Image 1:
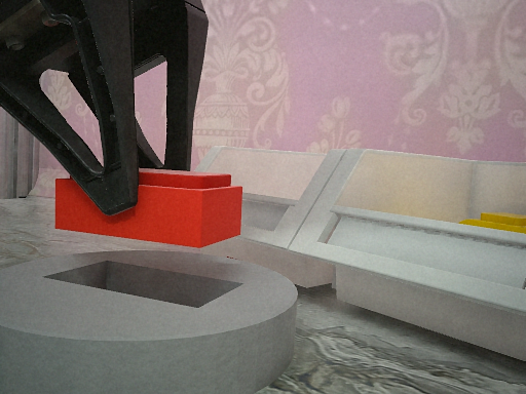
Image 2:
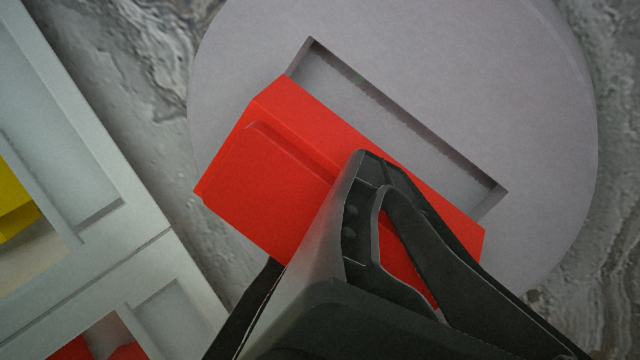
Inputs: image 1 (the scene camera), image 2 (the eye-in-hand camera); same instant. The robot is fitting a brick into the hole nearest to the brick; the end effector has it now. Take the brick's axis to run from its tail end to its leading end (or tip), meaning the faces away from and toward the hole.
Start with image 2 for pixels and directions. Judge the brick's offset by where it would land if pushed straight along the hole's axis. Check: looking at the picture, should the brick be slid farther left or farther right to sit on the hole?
Farther right
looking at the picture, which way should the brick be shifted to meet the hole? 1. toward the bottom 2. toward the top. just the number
2
